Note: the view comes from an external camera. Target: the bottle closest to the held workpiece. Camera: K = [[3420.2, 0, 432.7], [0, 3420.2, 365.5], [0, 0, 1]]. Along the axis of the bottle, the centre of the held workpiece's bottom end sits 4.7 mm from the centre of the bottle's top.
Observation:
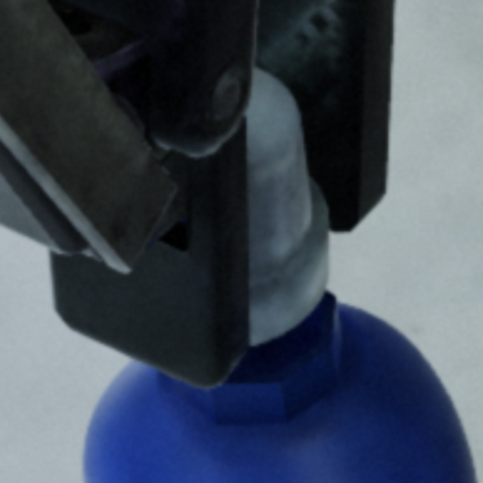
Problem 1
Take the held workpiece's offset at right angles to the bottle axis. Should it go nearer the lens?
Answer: Yes
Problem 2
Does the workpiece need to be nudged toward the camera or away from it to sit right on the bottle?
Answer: Toward it
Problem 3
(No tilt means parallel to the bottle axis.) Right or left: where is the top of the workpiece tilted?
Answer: right
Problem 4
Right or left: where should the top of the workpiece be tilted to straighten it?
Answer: left
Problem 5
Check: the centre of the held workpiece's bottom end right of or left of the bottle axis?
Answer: Left
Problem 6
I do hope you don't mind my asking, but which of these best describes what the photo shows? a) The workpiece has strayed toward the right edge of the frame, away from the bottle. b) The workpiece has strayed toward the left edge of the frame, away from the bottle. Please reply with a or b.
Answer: b
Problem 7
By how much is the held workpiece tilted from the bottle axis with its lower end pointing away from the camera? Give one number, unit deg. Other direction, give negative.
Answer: 1.1
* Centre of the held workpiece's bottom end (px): (217, 274)
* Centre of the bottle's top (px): (251, 322)
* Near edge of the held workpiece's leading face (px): (231, 354)
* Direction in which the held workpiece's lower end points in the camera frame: [-0.02, 0.69, 0.73]
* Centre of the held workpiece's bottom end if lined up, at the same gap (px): (246, 292)
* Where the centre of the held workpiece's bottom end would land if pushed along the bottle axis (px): (223, 304)
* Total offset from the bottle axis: 4.5 mm
